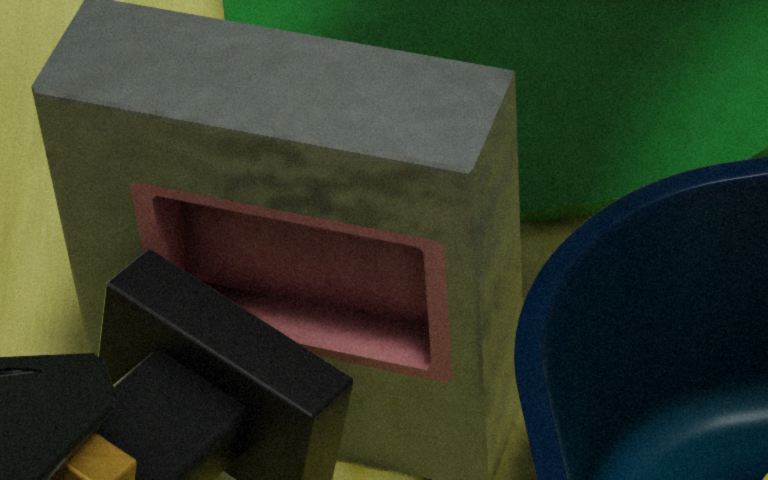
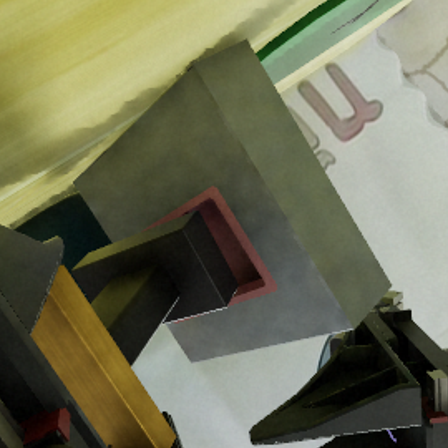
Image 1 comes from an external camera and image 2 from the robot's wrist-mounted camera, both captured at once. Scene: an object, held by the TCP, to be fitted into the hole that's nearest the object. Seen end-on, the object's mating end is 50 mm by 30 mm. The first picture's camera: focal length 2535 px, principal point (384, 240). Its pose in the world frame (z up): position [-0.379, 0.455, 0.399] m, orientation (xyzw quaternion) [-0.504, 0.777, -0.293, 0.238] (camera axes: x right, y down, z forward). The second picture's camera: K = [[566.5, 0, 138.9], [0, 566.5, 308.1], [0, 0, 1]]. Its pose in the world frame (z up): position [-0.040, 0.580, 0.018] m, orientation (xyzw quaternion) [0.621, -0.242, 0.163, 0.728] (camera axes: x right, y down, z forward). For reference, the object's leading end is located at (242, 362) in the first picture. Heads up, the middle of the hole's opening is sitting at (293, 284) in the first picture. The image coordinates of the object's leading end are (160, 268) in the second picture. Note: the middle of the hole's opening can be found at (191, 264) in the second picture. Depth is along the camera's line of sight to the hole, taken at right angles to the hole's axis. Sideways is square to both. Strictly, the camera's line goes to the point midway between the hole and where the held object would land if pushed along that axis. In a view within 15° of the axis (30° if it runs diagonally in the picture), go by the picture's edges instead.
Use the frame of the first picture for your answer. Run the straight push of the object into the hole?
Not yet. Tilt the object's tail end 18° to the right, pivoting on its leading end. Twist it 10° anticlockwise, as seen from its tail end. Shift the object 2.3 mm to the right and 7.7 mm toward the viewer. Then slide it straight in.
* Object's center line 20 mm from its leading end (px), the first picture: (178, 419)
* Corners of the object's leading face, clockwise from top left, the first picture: (149, 244), (356, 376), (334, 479), (136, 348)
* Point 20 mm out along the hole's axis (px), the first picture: (258, 358)
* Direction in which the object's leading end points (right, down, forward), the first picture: [0.57, -0.51, 0.64]
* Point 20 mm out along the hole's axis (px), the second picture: (156, 291)
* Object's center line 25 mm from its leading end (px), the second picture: (130, 307)
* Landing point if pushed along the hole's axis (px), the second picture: (190, 245)
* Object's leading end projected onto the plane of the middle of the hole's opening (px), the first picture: (272, 300)
